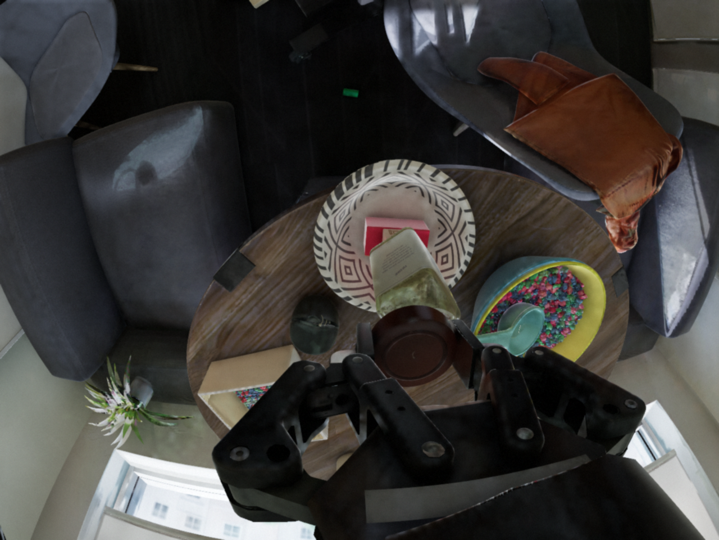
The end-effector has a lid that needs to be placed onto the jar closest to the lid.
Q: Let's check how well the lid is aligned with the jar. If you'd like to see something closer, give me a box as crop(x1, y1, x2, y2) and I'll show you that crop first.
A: crop(310, 240, 500, 430)
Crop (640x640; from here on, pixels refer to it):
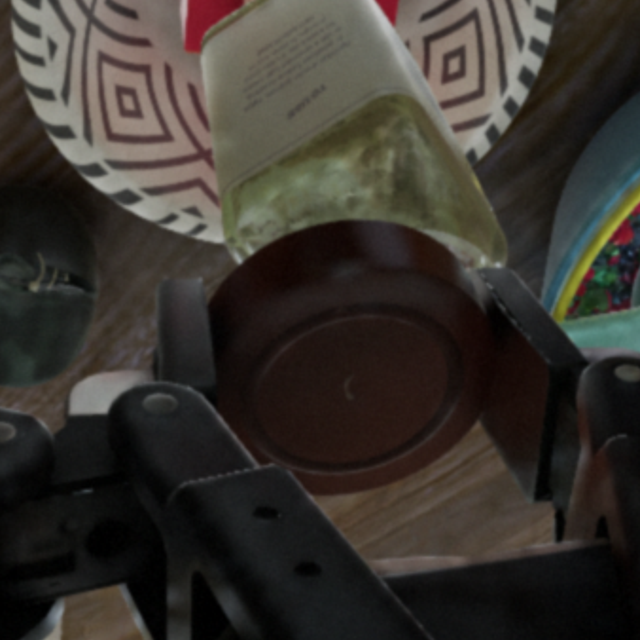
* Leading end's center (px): (339, 340)
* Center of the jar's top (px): (395, 323)
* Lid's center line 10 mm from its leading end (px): (350, 383)
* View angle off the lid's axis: 41°
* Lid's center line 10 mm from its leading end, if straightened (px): (349, 384)
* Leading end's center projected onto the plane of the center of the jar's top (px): (329, 298)
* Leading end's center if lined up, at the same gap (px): (408, 365)

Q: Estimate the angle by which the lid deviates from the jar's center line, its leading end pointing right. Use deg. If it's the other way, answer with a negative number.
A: -1

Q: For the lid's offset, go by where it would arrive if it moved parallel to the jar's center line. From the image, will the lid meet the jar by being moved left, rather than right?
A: No

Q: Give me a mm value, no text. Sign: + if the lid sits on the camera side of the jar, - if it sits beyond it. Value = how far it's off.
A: 9.3

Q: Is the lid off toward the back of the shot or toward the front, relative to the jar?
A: Toward the front
